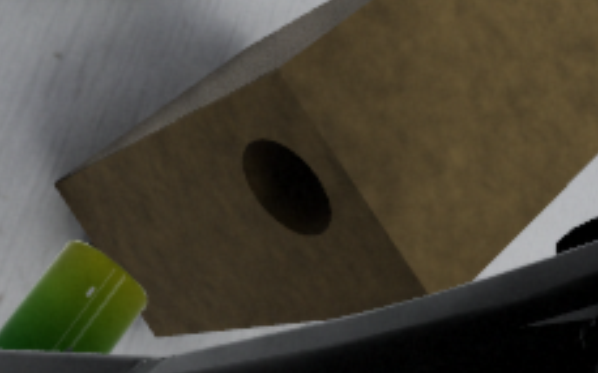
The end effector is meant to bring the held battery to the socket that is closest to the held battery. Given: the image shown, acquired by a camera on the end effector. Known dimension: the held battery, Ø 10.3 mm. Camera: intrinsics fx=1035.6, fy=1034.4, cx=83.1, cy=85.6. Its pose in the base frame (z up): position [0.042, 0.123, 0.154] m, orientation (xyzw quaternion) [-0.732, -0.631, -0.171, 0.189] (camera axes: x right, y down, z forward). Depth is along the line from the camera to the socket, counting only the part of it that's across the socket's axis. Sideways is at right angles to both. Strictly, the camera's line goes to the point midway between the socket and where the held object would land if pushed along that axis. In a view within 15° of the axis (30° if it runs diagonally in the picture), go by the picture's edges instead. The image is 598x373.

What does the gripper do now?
Tilt the held battery's rear end 14° up in the image and 12° toward the camera, pivoting on its leading end. Move the held battery 5 mm down in the image and 4 mm away from the camera. Then guide it straight in.
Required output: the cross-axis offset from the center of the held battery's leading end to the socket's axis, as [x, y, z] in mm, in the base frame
[5.6, 2.3, -1.5]
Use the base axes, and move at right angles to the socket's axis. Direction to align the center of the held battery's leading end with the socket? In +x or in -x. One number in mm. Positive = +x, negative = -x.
6
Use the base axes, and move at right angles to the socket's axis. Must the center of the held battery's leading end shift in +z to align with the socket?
no
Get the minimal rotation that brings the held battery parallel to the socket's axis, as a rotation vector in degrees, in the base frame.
[-5, -2, -17]
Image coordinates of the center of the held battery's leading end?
(111, 268)
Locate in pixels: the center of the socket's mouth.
(285, 188)
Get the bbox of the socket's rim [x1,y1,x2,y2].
[242, 139, 331, 235]
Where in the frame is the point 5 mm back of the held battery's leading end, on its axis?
(81, 306)
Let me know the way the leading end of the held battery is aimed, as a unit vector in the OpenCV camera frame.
[0.61, -0.73, 0.30]
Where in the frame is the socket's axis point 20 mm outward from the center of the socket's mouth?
(163, 287)
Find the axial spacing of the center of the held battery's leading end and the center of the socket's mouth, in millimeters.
25 mm
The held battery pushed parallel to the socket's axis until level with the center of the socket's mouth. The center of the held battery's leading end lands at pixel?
(271, 143)
